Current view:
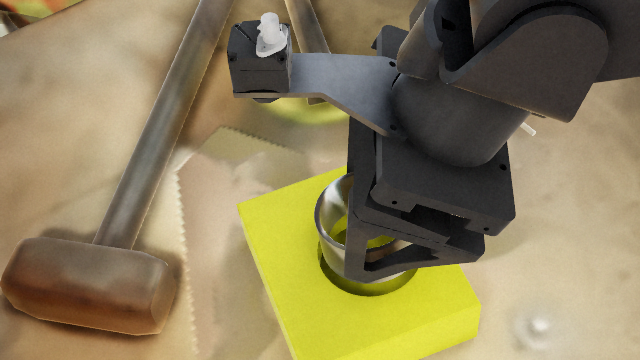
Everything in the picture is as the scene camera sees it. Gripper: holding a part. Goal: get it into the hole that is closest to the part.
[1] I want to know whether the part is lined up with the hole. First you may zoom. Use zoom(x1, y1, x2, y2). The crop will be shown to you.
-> zoom(270, 140, 480, 350)
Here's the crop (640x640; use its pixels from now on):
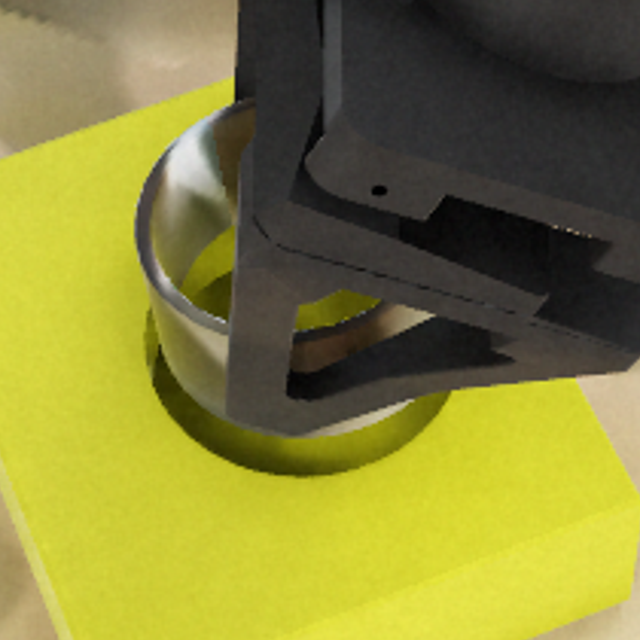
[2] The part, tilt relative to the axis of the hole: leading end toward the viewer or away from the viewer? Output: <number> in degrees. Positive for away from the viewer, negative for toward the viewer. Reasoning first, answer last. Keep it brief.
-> If it were straight, the part would be seen about 31° from end-on
It's seen about 36° from end-on
Its rear end leans 36 - 31 = 5° away from the viewer, so its leading end points toward the viewer
So: -5
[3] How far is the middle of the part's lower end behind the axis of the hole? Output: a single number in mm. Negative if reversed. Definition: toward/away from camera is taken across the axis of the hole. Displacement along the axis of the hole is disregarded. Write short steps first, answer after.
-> Leading end at (310, 309), hole at (303, 334)
Gap along the axis ≈ 4.1 mm
Pushed straight in, it lands at (310, 321)
Its miss has a component of 13.1 px away from the viewer
Scale that way ≈ 4.73 px/mm
Offset = 13.1 / 4.73 = 2.8 mm
So: 2.8
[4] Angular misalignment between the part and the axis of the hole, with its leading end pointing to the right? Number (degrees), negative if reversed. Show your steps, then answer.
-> Leading end at (310, 309)
10 mm back along its center line: (304, 277)
If it were straight, that would be at (308, 280)
The difference has a component of 4.0 px to the left
At about 5.62 px/mm, that's 4.0 / 5.62 = 0.7 mm
Its rear end leans asin(0.7 / 10) = 4° that way, so its leading end points to the right
So: 4
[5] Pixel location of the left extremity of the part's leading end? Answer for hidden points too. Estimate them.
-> (158, 324)
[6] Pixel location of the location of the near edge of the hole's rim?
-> (312, 477)
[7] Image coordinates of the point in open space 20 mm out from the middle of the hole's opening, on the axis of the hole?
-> (300, 276)
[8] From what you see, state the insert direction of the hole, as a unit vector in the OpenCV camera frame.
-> [0.08, 0.58, 0.81]
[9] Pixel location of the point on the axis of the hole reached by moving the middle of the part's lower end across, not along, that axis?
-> (303, 323)
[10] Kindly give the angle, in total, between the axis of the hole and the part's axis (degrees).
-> 6 degrees
